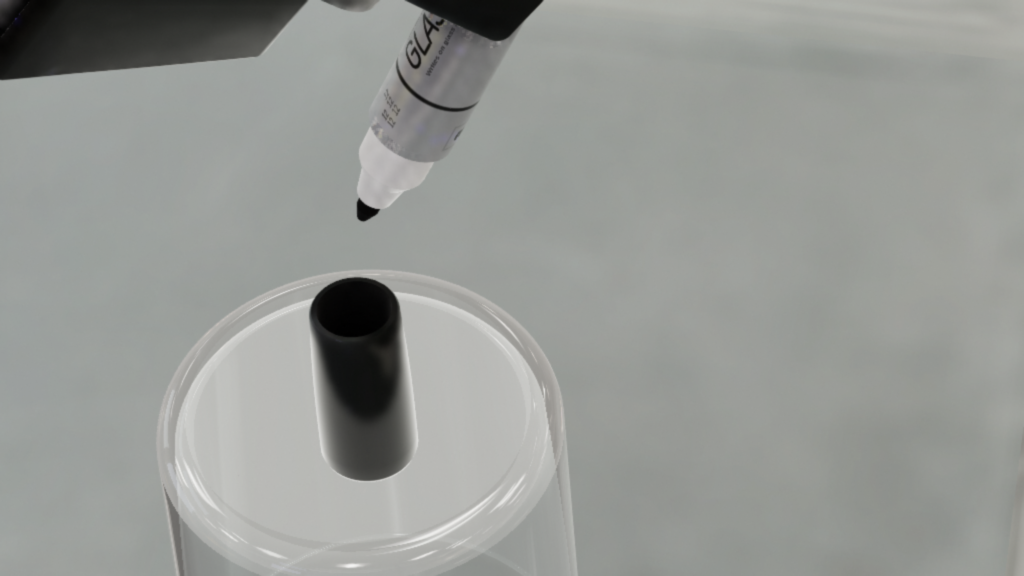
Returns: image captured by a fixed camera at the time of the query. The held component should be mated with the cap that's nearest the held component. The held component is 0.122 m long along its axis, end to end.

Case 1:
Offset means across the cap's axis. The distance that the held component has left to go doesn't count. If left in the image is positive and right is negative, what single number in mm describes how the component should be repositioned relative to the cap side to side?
+3.0 mm
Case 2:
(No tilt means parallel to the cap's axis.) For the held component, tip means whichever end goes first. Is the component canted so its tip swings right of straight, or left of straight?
Left
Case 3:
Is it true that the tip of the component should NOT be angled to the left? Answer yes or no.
yes
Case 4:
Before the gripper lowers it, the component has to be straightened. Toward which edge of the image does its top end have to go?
Left
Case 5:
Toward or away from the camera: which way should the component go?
Toward the camera
